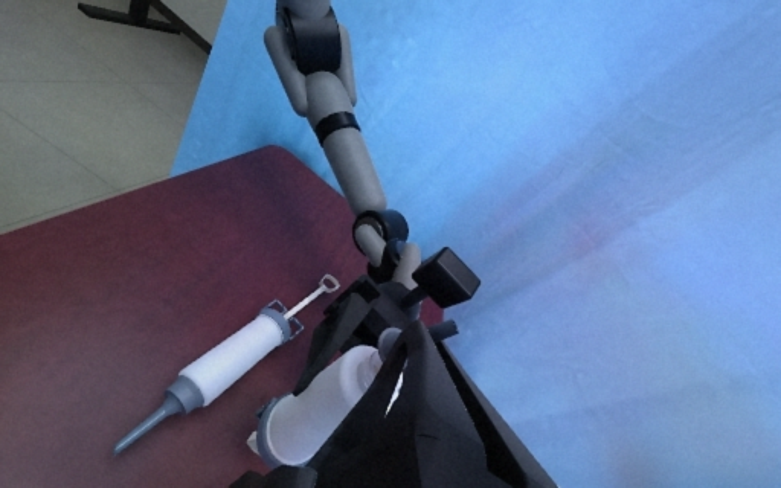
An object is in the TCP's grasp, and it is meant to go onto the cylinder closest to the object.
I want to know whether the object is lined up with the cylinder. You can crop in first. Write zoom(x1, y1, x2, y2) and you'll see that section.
zoom(310, 260, 480, 430)
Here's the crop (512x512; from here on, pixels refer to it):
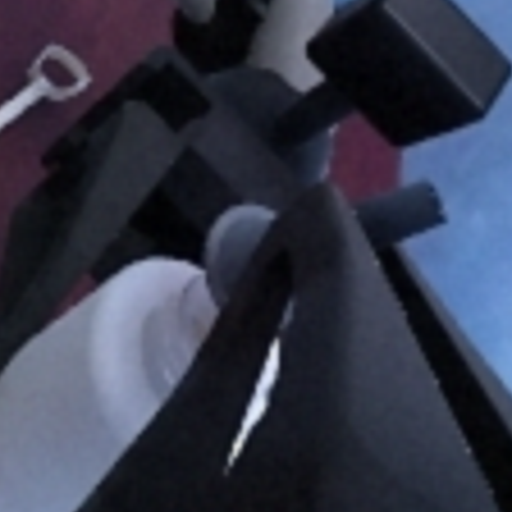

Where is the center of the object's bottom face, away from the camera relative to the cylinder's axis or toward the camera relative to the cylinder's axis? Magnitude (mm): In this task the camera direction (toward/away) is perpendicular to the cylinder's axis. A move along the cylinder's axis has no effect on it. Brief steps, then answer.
Leading end at (254, 267), cylinder at (232, 331)
Gap along the axis ≈ 14.5 mm
Pushed straight on, it lands at (206, 298)
Its miss has a component of 7.4 px toward the camera
Scale that way ≈ 3.73 px/mm
Offset = 7.4 / 3.73 = 2.0 mm
=> toward, 2.0 mm

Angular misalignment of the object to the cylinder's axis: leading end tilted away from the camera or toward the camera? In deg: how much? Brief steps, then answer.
If it were straight, the object would be seen about 49° from end-on
It's seen about 37° from end-on
Its tail end leans 49 - 37 = 12° toward the camera, so its leading end points away from the camera
=> away, 12°

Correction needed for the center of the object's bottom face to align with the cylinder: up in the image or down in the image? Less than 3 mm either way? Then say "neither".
down

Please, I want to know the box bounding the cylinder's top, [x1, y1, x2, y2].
[180, 268, 280, 402]

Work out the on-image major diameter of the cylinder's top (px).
139 px

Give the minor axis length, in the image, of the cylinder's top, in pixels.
92 px

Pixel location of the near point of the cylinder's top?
(190, 359)

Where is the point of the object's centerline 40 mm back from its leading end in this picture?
(403, 212)

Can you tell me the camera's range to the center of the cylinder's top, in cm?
17.4 cm

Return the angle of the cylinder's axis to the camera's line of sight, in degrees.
46°

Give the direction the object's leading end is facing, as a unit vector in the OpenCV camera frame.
[-0.56, 0.47, 0.68]
